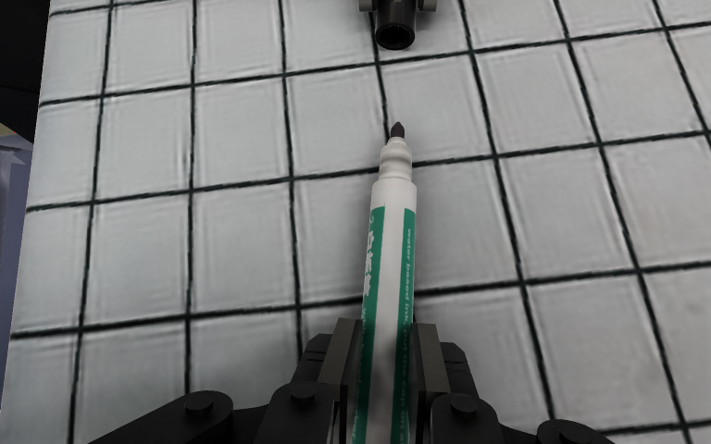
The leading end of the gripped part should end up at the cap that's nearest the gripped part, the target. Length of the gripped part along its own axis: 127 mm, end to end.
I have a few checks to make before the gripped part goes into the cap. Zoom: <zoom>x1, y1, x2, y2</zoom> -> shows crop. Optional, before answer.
<zoom>270, 0, 510, 240</zoom>
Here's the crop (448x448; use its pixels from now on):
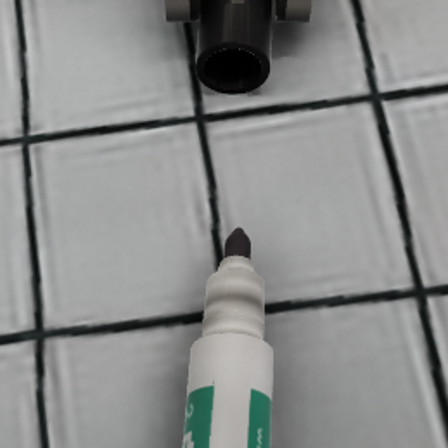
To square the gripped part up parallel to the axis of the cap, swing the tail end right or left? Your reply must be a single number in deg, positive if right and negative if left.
0.3
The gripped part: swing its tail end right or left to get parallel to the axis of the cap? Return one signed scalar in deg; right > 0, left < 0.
0.3
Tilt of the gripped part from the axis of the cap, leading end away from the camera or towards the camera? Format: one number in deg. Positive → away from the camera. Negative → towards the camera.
3.2
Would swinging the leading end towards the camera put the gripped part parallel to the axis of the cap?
Yes
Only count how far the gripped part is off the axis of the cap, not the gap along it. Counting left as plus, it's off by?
-3 mm
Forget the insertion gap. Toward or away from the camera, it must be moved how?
Away from the camera
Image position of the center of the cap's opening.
(232, 70)
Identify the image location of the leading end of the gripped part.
(238, 228)
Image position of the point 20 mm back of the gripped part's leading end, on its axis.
(233, 321)
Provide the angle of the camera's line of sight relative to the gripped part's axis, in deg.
55.9°
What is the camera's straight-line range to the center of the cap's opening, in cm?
19.2 cm
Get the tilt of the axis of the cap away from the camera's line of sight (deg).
49.4°
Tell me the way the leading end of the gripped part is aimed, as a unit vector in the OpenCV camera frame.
[0.08, -0.93, 0.37]
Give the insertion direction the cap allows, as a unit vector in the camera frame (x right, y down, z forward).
[0.07, -0.95, 0.31]
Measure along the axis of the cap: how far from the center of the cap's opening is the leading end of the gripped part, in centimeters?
4.0 cm
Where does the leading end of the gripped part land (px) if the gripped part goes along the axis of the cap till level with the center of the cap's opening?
(247, 59)
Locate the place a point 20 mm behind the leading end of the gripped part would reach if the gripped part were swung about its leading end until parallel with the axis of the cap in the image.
(233, 324)
